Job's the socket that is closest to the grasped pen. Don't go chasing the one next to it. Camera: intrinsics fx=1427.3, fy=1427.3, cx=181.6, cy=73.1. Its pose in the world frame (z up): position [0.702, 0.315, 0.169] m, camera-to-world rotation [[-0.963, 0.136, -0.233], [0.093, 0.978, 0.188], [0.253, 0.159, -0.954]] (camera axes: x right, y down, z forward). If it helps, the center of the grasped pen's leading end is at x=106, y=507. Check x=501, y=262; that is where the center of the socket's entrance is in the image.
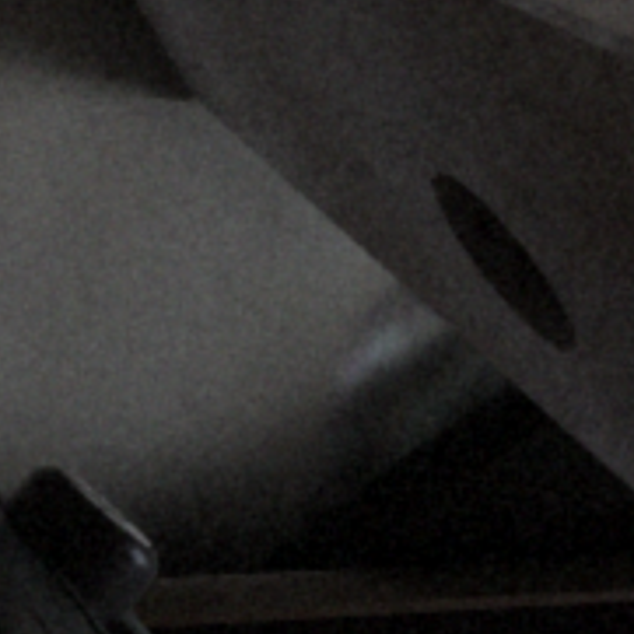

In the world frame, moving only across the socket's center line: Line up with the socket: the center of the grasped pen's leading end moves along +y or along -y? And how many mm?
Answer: 2.7 mm +y
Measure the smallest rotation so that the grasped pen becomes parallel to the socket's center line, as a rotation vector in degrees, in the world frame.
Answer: [-3, 7, -12]
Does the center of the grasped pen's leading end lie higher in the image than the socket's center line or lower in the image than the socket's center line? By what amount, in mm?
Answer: 2.4 mm higher
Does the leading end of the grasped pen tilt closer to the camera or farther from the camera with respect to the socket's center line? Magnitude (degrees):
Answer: 1 deg farther
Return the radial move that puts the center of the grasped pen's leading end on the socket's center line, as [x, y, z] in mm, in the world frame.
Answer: [-1.4, 2.7, -0.7]
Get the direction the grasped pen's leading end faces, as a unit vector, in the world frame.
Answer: [-0.76, -0.63, -0.13]
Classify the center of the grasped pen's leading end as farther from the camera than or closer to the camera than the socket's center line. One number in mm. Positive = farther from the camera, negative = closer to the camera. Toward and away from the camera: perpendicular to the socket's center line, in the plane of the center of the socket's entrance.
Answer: -2.1
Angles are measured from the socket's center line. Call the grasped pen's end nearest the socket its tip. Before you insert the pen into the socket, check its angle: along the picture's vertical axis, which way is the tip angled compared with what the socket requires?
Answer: Up
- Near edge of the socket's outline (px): x=524, y=247
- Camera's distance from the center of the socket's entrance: 9.5 cm
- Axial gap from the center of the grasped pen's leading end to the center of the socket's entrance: 29.3 mm
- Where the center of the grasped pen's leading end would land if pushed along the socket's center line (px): x=484, y=228
